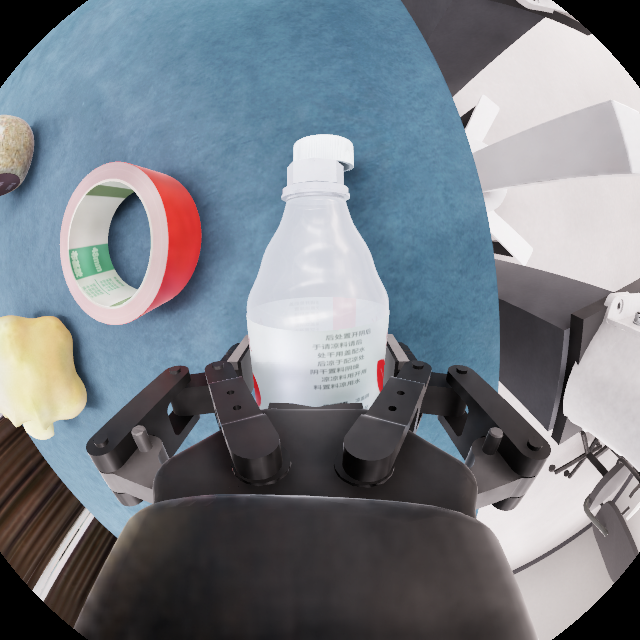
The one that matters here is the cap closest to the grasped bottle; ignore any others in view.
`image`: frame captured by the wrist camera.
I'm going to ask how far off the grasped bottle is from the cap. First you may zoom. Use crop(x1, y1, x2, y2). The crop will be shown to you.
crop(210, 100, 490, 380)
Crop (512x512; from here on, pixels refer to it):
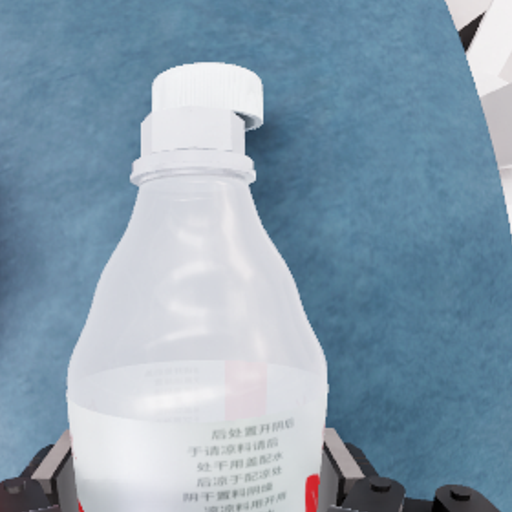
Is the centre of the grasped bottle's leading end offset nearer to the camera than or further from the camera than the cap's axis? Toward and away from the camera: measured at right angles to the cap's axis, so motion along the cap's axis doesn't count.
nearer
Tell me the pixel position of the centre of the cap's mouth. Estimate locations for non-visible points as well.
(207, 123)
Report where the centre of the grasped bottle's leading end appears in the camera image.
(192, 121)
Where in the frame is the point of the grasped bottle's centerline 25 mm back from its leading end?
(193, 213)
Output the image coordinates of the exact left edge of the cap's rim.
(159, 124)
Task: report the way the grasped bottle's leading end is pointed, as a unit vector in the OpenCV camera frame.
[-0.02, -0.97, -0.26]
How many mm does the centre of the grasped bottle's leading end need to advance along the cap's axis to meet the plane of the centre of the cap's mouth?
3 mm
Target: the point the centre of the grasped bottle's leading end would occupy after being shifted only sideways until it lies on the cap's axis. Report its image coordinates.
(208, 133)
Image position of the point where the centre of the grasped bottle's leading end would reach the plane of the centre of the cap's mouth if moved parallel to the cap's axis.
(192, 110)
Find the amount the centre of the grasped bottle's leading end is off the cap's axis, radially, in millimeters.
16
